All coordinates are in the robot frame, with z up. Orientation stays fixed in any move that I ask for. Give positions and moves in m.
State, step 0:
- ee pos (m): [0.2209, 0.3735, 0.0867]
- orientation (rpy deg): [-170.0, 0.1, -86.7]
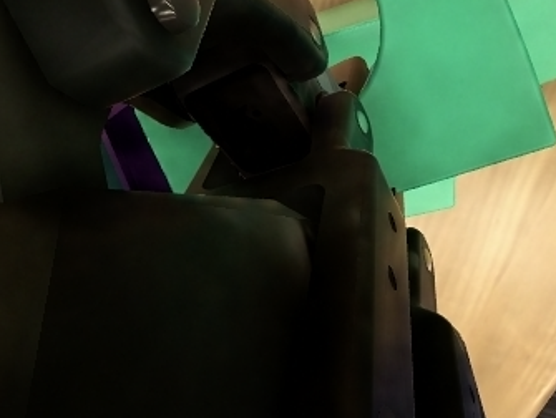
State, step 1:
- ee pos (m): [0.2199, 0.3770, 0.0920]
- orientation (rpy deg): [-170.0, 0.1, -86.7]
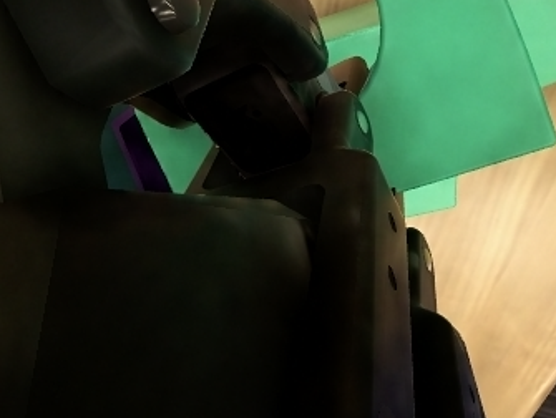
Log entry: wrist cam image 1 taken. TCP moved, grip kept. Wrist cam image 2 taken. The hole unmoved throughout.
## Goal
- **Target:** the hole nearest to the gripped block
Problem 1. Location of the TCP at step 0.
[0.2209, 0.3735, 0.0867]

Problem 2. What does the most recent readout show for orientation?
[-170.0, 0.1, -86.7]

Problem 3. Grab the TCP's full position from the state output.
[0.2199, 0.3770, 0.0920]
